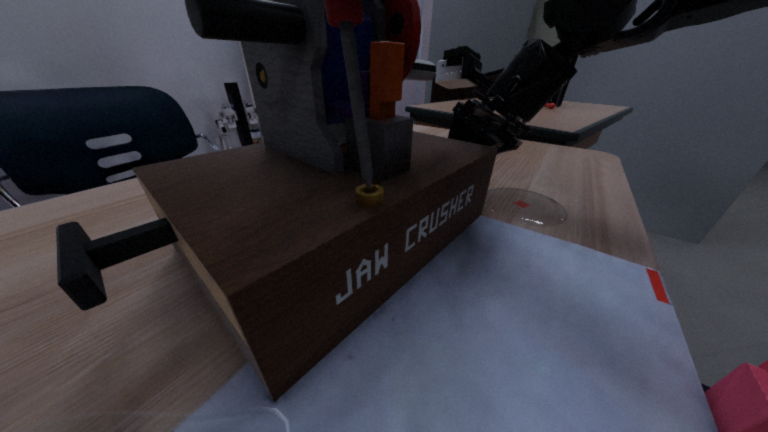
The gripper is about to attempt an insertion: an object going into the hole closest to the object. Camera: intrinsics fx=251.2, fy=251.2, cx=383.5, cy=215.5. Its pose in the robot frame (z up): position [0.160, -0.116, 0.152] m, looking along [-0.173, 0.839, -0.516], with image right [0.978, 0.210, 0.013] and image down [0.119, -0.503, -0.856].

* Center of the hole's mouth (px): (369, 189)
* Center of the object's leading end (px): (369, 187)
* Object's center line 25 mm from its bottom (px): (362, 141)
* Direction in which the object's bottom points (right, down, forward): [0.11, 0.90, 0.43]
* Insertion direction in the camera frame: [-0.01, 0.86, 0.52]
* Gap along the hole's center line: 2.6 mm
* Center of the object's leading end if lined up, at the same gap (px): (369, 185)
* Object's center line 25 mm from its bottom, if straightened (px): (368, 141)
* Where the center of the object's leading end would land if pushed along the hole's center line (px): (369, 191)
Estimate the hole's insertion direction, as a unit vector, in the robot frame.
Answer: [0.00, 0.00, -1.00]
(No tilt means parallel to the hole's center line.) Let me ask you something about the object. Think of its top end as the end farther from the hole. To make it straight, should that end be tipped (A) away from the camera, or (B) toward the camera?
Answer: B
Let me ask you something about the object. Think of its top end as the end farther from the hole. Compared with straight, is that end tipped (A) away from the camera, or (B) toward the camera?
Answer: A
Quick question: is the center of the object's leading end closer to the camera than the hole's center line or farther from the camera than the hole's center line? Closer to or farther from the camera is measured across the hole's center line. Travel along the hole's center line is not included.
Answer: Closer
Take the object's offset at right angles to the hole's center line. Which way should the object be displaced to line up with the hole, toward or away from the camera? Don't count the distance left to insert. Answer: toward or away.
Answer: away
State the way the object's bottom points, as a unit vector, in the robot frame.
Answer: [0.14, -0.07, -0.99]
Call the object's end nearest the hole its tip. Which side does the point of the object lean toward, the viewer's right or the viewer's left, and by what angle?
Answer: The viewer's right, 6.6°
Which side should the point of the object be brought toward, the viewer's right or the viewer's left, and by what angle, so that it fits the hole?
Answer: The viewer's left, 6.6°
